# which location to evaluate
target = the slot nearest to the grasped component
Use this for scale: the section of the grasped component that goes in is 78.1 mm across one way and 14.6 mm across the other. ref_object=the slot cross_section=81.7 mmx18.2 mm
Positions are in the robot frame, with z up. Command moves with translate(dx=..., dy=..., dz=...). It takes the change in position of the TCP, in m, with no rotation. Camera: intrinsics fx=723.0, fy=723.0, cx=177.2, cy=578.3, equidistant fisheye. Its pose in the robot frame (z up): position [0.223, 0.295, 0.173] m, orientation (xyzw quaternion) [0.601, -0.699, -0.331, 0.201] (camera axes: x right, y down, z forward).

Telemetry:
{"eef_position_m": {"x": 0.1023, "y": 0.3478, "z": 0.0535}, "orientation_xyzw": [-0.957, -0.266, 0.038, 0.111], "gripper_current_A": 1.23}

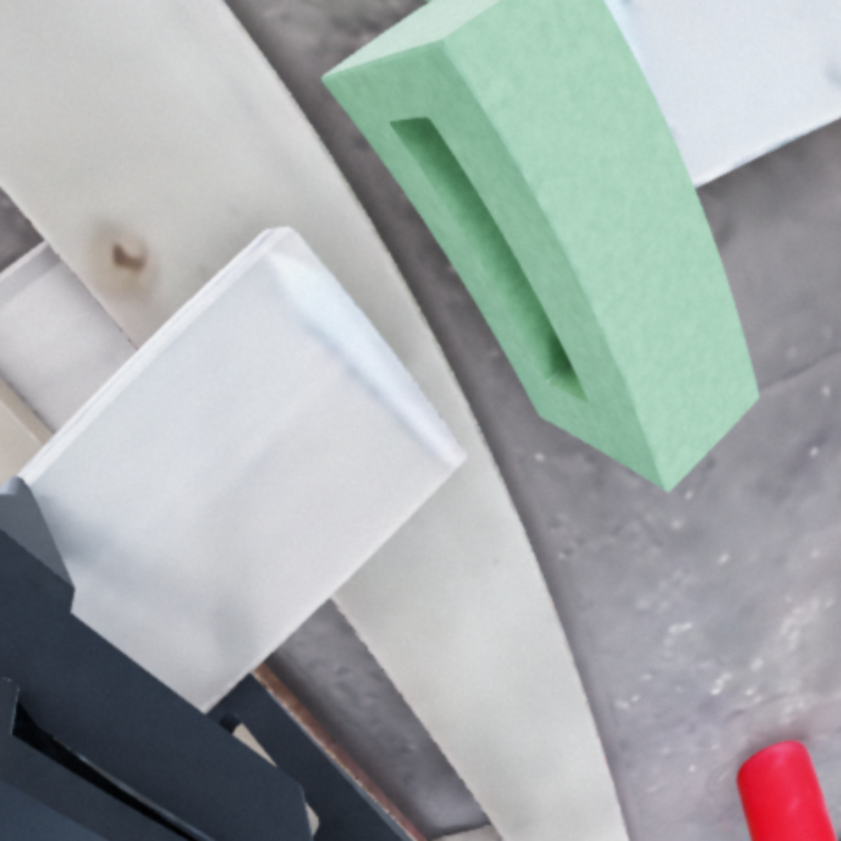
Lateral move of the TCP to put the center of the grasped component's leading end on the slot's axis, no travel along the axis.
translate(dx=0.0066, dy=-0.0041, dz=0.0161)

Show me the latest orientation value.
[-0.957, -0.266, 0.038, 0.111]
